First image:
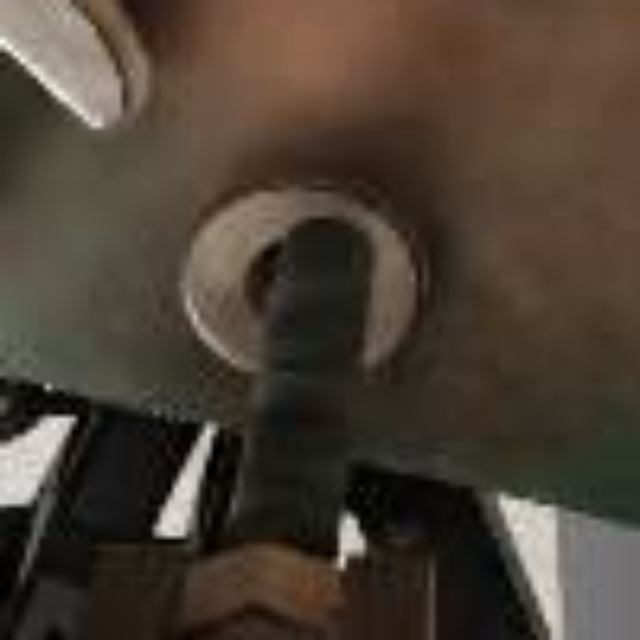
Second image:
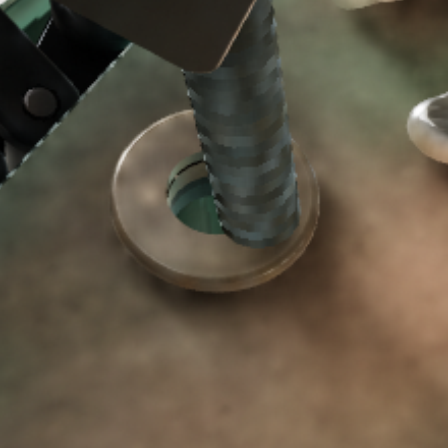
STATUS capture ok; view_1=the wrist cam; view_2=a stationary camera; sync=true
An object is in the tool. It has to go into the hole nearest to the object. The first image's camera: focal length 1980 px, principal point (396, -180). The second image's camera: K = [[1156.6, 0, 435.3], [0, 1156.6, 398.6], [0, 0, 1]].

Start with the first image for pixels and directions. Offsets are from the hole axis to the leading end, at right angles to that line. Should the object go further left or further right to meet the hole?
left
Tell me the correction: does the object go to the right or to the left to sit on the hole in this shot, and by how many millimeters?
To the left, 2.1 millimeters
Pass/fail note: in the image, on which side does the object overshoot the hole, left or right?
Right
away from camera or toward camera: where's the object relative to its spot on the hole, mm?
toward camera, 6.6 mm
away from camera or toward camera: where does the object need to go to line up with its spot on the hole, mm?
away from camera, 6.6 mm
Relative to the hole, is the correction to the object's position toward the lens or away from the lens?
Away from the lens
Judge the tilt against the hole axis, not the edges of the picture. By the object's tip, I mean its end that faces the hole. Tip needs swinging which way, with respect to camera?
Away from the camera.
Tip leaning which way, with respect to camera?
Toward the camera.
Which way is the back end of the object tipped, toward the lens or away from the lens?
Away from the lens
